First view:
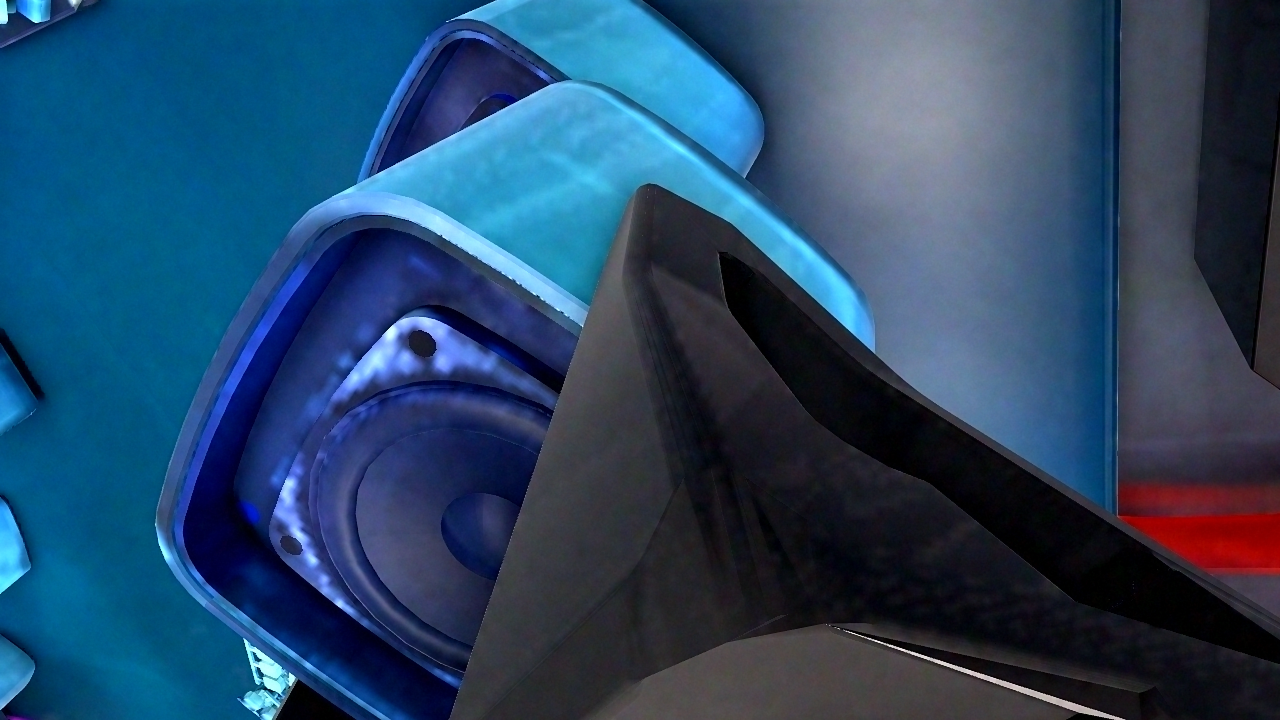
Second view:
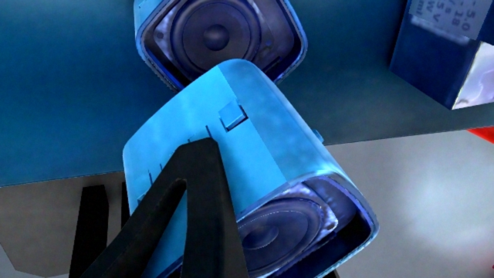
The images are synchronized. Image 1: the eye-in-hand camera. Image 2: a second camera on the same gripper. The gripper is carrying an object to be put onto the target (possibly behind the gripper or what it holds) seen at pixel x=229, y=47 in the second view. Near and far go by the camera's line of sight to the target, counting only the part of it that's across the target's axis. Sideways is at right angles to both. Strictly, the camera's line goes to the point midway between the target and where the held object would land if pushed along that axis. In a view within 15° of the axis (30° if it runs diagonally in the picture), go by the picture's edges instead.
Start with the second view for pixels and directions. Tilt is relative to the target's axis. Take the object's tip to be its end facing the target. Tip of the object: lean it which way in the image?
Right
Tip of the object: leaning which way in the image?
Left
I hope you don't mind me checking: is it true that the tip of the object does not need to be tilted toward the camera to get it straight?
Yes
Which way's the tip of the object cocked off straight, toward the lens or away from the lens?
Toward
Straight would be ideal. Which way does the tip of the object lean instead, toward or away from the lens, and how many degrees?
Toward the lens, 7°
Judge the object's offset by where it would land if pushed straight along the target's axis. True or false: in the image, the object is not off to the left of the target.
False
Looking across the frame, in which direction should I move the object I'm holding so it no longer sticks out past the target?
To the right.
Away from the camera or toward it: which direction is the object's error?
Away from the camera.
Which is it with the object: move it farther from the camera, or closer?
Move it closer to the camera, 26.6 mm.
